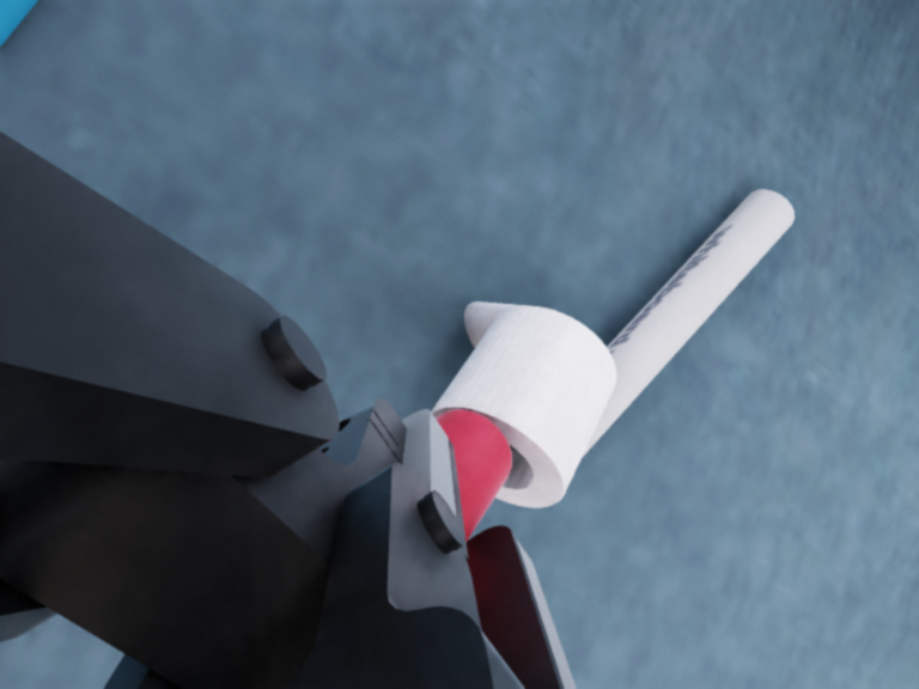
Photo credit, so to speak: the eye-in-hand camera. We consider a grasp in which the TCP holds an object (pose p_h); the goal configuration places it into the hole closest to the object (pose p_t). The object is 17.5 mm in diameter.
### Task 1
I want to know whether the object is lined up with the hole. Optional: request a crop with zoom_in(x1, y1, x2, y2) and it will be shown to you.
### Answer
zoom_in(400, 320, 590, 510)
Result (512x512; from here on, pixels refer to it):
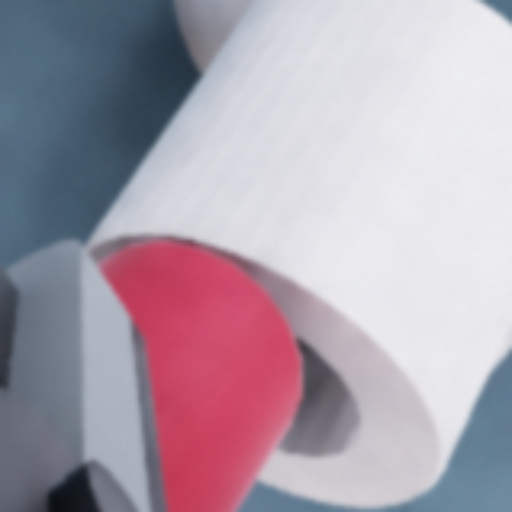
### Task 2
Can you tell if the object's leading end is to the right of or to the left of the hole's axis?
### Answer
left
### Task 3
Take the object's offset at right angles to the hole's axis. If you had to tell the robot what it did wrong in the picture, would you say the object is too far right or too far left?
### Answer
I'd say it's too far left.
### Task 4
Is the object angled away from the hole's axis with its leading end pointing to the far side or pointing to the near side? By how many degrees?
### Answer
20° to the far side
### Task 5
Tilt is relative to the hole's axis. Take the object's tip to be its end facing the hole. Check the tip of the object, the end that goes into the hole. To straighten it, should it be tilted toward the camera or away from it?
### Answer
Toward the camera
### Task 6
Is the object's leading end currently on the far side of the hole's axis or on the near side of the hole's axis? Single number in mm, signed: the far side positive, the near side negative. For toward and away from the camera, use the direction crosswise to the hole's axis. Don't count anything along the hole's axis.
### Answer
-6.0
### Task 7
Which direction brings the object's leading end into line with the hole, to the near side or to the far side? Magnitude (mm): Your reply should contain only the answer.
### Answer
6.0 mm to the far side
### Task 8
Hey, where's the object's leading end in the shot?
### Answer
(194, 341)
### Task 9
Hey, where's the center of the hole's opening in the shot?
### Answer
(248, 377)
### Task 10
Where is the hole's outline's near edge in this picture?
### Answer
(281, 325)
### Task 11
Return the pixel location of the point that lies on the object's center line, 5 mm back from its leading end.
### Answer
(163, 381)
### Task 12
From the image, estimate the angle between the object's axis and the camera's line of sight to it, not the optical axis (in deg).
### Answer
43
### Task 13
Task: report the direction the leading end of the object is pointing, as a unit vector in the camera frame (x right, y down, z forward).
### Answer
[0.44, -0.40, 0.80]
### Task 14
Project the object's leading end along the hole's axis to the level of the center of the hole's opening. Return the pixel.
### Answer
(213, 310)
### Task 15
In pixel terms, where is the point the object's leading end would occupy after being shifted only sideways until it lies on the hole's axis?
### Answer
(230, 408)
